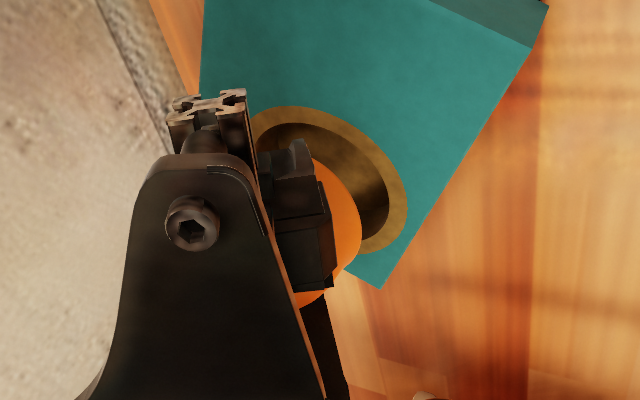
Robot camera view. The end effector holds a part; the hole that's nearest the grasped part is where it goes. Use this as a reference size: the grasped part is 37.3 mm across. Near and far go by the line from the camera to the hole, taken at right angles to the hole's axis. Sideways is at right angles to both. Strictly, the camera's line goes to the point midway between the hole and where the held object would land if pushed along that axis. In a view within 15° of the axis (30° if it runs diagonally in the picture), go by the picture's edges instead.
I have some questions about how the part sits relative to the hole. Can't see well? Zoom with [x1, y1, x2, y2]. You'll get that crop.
[150, 0, 440, 290]
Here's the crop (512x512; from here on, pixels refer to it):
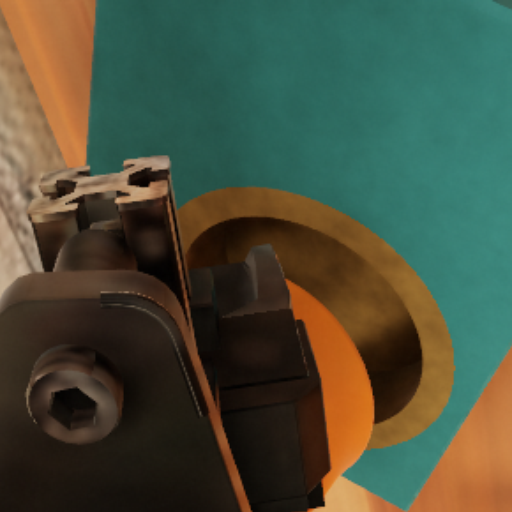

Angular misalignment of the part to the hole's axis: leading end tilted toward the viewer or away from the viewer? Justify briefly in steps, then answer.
Leading end at [271, 375]
10 mm back along its center line: [233, 407]
If it were straight, that would be at [240, 419]
The difference has a component of 4.5 px toward the viewer
At about 3.88 px/mm, that's 4.5 / 3.88 = 1.2 mm
Its rear end leans asin(1.2 / 10) = 7° that way, so its leading end points away from the viewer
Answer: Away

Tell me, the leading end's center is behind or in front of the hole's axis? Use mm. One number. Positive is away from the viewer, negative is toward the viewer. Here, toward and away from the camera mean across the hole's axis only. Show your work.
Leading end at [271, 375], hole at [296, 330]
Gap along the axis ≈ 6.9 mm
Pushed straight in, it lands at [291, 347]
Its miss has a component of 16.6 px away from the viewer
Scale that way ≈ 4.11 px/mm
Offset = 16.6 / 4.11 = 4.0 mm
Answer: +4.0

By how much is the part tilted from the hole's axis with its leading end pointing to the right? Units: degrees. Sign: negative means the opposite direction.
+11

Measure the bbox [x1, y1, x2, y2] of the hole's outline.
[180, 216, 421, 428]

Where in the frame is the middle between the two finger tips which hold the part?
[207, 424]

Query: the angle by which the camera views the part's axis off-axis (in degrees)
47°
